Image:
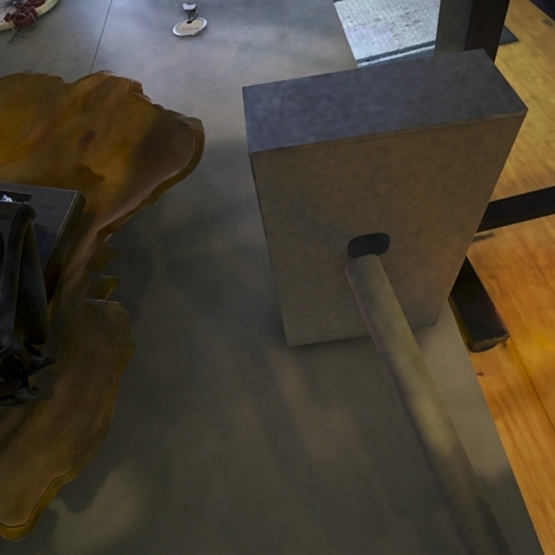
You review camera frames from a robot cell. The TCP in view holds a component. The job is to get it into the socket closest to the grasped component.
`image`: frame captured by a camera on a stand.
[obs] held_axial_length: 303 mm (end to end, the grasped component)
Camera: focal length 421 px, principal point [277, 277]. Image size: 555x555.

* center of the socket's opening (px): [368, 246]
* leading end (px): [360, 261]
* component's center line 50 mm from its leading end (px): [429, 423]
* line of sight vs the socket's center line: 54 degrees
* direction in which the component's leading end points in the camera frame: [-0.29, -0.87, 0.41]
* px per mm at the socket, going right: 3.2
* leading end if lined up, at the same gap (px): [372, 259]
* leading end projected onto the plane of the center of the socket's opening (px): [356, 248]
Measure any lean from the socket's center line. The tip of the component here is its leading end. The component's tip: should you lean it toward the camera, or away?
away
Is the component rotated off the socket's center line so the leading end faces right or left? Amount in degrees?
left, 7 degrees
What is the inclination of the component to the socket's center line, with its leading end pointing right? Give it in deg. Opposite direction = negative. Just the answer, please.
-7
